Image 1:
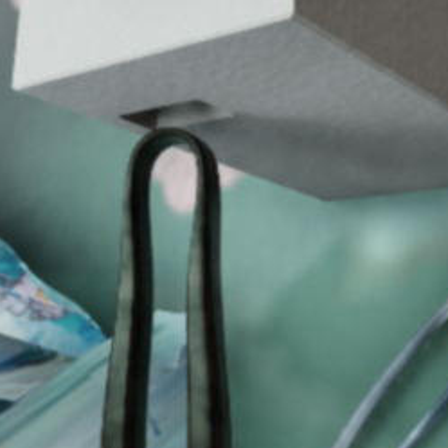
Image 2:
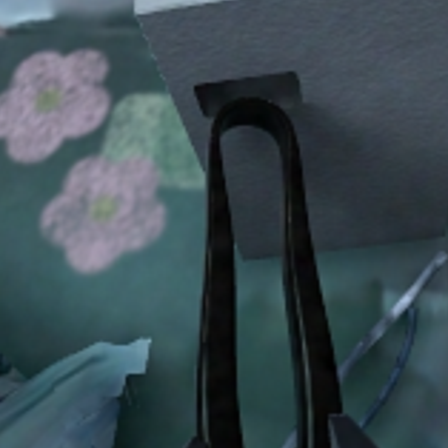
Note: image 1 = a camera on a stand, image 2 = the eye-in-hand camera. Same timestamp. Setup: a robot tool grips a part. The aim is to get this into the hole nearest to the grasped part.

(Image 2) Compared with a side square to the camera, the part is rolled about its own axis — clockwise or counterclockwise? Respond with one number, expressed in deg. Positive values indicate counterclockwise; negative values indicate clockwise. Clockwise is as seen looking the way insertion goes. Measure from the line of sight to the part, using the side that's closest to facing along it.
-10.4

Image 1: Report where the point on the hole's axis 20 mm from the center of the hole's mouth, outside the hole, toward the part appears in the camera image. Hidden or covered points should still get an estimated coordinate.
(169, 216)

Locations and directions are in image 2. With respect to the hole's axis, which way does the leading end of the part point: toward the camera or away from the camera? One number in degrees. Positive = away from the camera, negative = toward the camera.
-2.5

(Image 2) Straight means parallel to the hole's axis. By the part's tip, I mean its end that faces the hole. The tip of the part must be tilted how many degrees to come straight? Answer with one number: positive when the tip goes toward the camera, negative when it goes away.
-2.5°

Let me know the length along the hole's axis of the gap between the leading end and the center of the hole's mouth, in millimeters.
3.0

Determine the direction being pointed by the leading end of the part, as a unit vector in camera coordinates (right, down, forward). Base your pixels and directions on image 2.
[-0.06, -0.87, 0.48]

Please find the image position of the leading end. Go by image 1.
(173, 131)

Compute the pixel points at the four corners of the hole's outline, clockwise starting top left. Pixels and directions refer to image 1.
(115, 116), (198, 98), (236, 115), (154, 131)

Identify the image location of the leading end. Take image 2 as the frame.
(248, 107)

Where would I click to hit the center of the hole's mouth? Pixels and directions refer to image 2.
(249, 95)

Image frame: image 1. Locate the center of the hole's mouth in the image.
(175, 115)

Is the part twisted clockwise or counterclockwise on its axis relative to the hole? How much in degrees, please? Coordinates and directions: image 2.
17.8° clockwise

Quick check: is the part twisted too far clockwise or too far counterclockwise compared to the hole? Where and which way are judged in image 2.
clockwise

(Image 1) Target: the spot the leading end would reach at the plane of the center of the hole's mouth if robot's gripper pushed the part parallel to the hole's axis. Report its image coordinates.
(174, 116)

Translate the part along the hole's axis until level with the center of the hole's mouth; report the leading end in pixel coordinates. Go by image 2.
(248, 96)

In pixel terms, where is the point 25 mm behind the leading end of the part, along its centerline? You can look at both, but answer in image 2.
(256, 220)
